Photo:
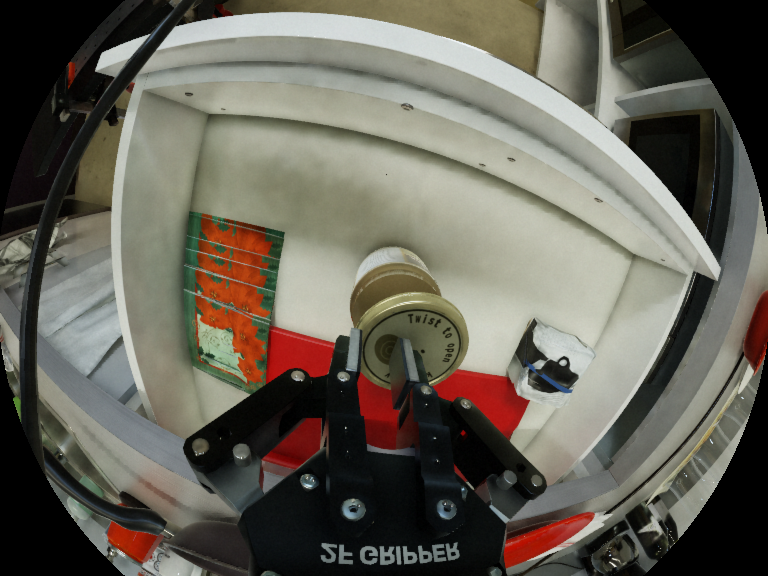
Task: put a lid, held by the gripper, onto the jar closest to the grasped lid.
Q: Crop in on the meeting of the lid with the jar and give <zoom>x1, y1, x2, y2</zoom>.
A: <zoom>330, 280, 510, 460</zoom>
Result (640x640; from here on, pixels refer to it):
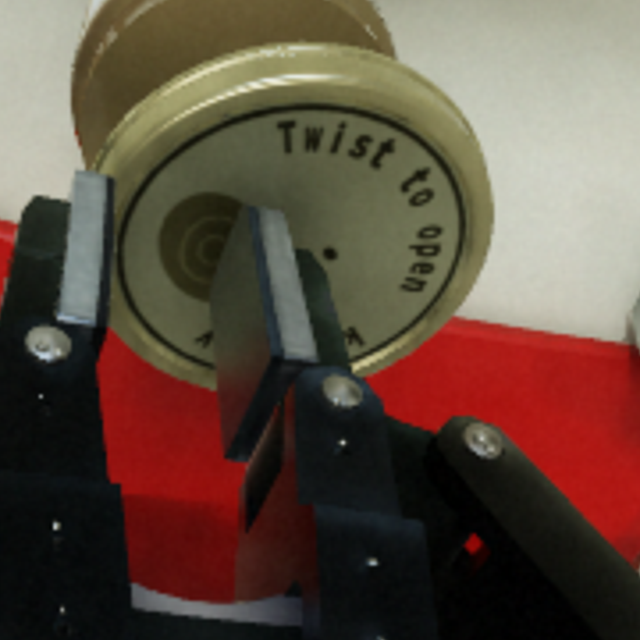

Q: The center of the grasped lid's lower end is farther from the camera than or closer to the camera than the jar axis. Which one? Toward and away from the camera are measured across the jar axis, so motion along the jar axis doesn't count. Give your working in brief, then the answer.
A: Leading end at [288, 226], jar at [242, 135]
Gap along the axis ≈ 30.1 mm
Pushed straight on, it lands at [271, 149]
Its miss has a component of 19.1 px farther from the camera
Scale that way ≈ 4.36 px/mm
Offset = 19.1 / 4.36 = 4.4 mm
So: Farther

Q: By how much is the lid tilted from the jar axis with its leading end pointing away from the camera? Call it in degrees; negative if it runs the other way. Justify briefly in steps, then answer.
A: If it were straight, the lid would be seen about 32° from end-on
It's seen about 39° from end-on
Its tail end leans 39 - 32 = 7° farther from the camera, so its leading end points closer to the camera
So: -7

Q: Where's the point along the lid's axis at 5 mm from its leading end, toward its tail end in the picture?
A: [291, 243]

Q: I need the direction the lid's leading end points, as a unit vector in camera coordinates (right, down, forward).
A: [-0.05, -0.43, 0.90]

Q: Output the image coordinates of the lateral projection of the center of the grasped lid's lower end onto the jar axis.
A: [254, 211]
